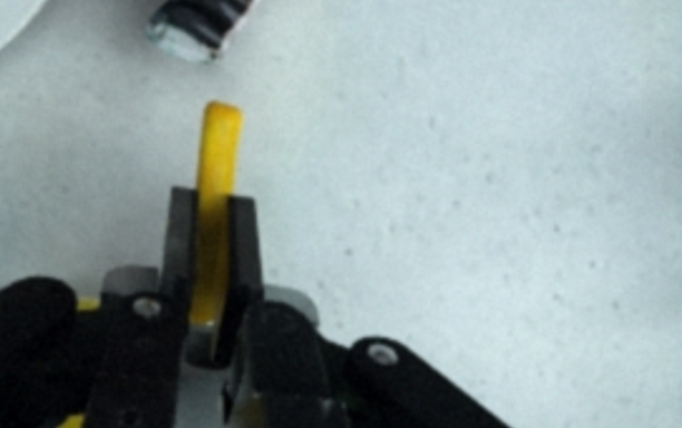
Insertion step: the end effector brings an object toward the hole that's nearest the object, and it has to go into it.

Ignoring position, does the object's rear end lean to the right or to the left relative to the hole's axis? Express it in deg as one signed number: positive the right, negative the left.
-3
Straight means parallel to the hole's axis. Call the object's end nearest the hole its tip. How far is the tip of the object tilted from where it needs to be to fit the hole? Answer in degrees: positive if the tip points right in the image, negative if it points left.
+3°
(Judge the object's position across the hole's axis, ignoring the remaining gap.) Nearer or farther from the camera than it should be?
nearer
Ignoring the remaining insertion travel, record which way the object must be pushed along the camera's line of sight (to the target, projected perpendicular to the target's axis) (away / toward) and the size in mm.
Away, 2.4 mm
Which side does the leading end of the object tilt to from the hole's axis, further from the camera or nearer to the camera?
Nearer
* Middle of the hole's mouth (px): (205, 349)
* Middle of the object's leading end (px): (192, 318)
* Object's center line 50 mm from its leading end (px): (224, 117)
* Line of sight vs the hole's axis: 59 degrees
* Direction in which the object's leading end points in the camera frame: [-0.15, 0.97, 0.21]
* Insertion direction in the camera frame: [-0.18, 0.91, 0.37]
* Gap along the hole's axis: 9.2 mm
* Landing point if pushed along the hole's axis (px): (186, 350)
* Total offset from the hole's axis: 5.4 mm
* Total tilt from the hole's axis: 10 degrees
